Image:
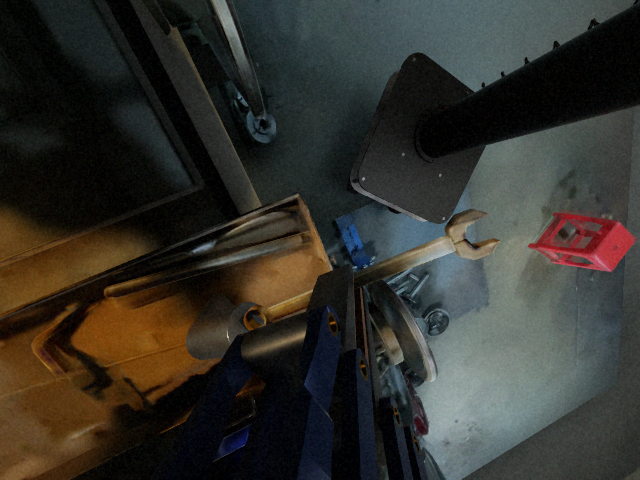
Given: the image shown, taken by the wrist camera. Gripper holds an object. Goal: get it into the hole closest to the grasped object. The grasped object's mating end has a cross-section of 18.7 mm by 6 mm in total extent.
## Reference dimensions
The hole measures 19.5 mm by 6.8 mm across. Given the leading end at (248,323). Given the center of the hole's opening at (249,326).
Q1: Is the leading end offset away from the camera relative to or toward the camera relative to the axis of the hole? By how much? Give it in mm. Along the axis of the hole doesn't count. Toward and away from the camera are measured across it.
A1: Toward, 6.2 mm

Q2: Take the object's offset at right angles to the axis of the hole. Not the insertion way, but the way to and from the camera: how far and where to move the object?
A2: 6.2 mm farther from the camera

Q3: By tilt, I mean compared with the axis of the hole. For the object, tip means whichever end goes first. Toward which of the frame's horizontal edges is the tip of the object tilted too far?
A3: Toward the bottom edge

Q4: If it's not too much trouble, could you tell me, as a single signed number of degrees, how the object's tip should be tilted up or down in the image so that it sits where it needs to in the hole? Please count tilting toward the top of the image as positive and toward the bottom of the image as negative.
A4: +7°

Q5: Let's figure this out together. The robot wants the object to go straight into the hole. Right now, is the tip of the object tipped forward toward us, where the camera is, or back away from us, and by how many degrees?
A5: Forward toward us, 9 degrees.

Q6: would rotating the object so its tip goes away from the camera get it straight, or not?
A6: yes

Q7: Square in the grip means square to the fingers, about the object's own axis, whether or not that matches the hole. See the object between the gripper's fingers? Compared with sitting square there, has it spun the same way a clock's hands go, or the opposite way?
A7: It has spun the same way as a clock's hands, by 10°.

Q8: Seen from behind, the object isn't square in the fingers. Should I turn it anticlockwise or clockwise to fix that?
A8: anticlockwise

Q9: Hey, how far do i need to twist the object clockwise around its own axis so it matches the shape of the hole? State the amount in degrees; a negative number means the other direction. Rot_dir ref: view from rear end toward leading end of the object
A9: -9

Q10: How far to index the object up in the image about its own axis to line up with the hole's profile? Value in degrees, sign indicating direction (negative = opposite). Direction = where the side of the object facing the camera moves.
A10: -9
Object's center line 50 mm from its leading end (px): (307,299)
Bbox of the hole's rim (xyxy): [238, 313, 259, 339]
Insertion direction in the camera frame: [-0.82, 0.35, 0.45]
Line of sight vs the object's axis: 47°
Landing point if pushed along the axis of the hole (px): (242,325)
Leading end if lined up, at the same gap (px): (255,325)
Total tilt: 11°
